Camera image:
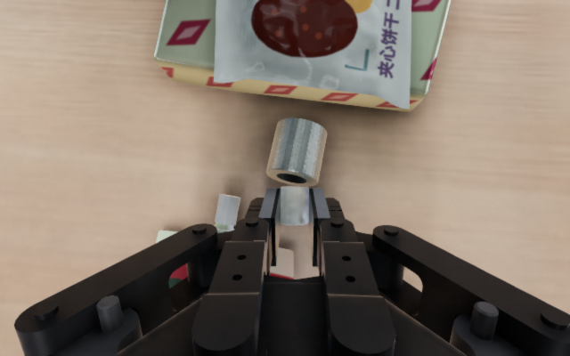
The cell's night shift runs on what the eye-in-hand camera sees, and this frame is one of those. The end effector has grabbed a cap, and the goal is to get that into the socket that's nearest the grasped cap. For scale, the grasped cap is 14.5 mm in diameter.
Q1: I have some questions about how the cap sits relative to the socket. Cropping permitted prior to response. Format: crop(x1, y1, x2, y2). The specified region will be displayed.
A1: crop(240, 150, 340, 250)
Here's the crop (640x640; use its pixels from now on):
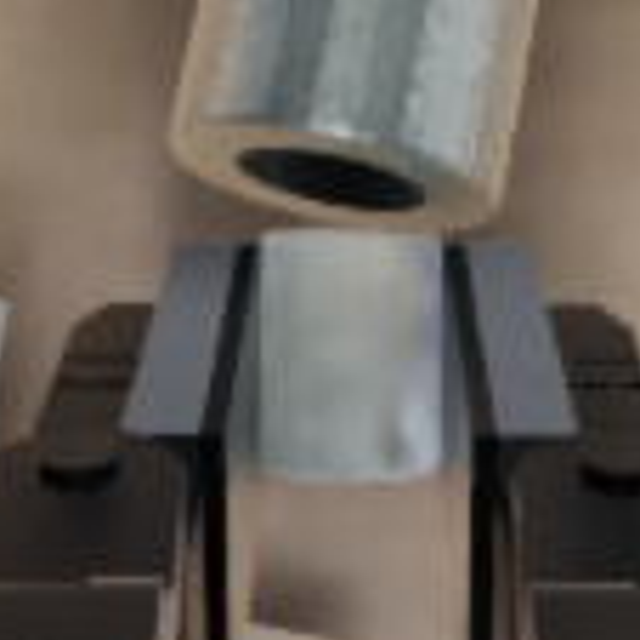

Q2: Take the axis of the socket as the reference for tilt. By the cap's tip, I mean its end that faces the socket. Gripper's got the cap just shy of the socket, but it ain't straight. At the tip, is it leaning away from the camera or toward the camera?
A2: Toward

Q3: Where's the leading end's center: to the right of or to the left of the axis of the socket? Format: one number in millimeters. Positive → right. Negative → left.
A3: +2.3

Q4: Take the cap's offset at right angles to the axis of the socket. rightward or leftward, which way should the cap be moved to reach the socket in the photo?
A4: leftward

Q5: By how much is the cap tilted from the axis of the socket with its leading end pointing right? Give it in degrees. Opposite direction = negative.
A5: -11

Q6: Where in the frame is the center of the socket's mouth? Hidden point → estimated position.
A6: (331, 180)

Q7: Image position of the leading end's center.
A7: (350, 232)

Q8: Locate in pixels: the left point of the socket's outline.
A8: (235, 160)

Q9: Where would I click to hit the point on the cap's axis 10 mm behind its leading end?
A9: (349, 359)

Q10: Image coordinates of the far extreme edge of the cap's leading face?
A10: (345, 230)

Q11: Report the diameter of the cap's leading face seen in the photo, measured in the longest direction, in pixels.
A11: 184

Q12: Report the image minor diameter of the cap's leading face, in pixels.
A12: 6

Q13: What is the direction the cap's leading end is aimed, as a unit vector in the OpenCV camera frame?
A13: [0.01, -1.00, 0.00]

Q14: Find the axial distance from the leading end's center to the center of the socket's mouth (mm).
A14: 3.4

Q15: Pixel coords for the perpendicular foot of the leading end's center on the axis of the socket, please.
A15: (322, 222)

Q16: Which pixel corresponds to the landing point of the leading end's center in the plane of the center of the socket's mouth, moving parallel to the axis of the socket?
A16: (358, 191)
